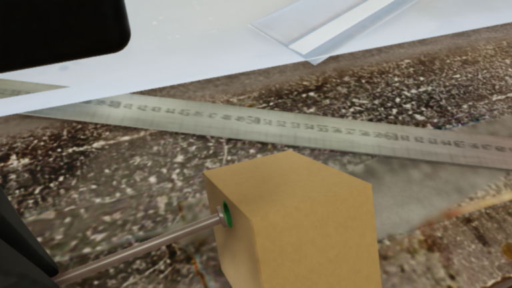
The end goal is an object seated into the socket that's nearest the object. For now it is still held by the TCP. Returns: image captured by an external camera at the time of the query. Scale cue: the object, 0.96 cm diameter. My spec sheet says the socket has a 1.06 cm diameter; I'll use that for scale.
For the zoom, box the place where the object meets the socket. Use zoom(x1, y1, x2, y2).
zoom(140, 158, 270, 288)
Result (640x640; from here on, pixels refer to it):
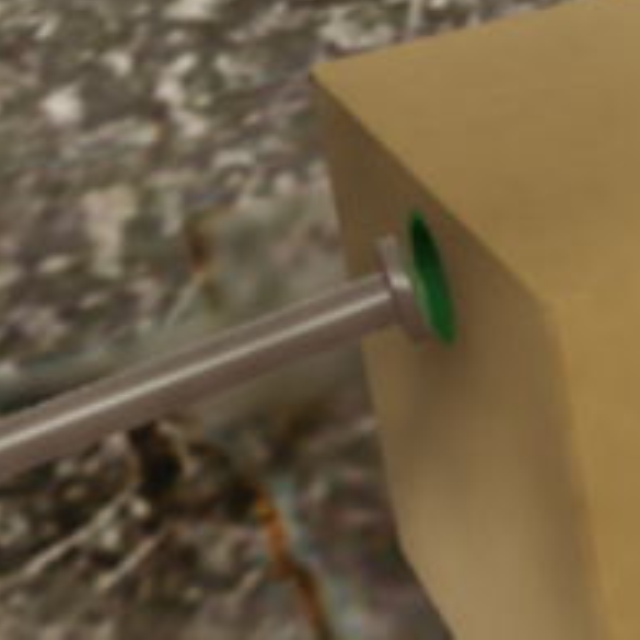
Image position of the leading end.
[424, 284]
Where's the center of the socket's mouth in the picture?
[430, 277]
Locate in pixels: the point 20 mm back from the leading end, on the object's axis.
[200, 371]
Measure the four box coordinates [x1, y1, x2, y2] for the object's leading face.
[404, 232, 443, 337]
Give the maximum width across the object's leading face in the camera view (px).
112 px
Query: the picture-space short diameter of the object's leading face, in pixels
0 px
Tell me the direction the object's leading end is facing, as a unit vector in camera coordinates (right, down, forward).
[0.93, -0.35, 0.12]
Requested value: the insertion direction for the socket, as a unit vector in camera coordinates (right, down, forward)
[0.93, -0.22, 0.30]
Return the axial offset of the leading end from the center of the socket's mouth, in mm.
1.2 mm
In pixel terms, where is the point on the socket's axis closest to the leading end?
[417, 281]
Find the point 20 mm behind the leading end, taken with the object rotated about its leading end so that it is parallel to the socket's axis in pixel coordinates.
[193, 350]
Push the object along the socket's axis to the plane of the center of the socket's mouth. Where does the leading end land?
[437, 280]
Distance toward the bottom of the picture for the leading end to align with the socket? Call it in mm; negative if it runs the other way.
-0.4
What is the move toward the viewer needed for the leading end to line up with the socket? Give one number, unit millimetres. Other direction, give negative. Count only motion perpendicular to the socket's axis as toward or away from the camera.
-2.4
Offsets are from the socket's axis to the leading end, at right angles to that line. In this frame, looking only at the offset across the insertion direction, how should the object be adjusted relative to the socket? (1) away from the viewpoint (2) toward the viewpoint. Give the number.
1
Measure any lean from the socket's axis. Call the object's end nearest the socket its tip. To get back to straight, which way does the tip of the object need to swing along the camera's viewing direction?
Away from the camera
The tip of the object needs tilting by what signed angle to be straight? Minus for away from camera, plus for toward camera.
-12°
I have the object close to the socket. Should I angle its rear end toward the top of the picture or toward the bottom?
Top
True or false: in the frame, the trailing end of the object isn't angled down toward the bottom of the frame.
False
